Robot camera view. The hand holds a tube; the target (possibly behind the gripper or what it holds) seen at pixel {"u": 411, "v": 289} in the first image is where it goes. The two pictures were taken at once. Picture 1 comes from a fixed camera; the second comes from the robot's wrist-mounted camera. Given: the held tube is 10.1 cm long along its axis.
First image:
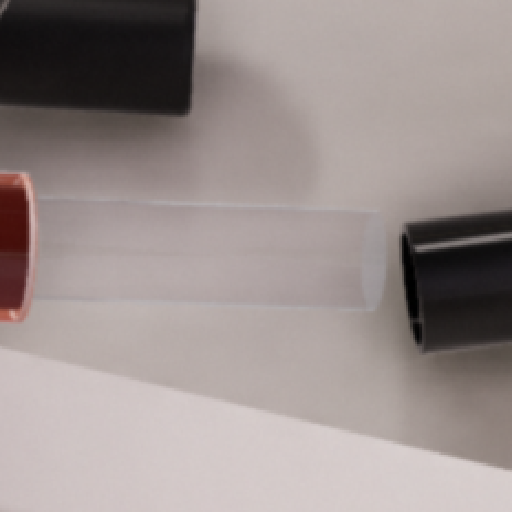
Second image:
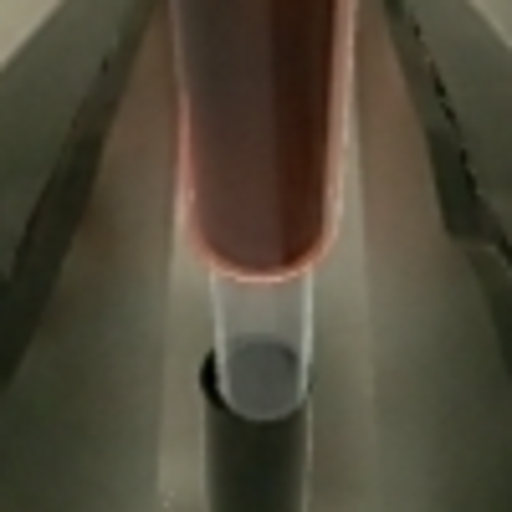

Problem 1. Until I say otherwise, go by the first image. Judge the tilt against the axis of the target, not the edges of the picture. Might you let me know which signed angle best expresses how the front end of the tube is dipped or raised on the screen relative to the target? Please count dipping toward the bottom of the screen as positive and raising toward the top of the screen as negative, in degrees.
+9°
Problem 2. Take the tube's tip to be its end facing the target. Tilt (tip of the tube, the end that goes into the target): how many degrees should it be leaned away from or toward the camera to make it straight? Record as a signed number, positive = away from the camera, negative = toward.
-9°
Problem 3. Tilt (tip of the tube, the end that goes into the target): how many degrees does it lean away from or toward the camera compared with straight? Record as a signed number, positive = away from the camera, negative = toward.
9°
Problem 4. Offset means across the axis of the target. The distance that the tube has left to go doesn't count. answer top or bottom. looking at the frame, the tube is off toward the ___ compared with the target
top
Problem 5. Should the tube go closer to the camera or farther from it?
Farther
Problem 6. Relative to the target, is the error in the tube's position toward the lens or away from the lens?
Toward the lens
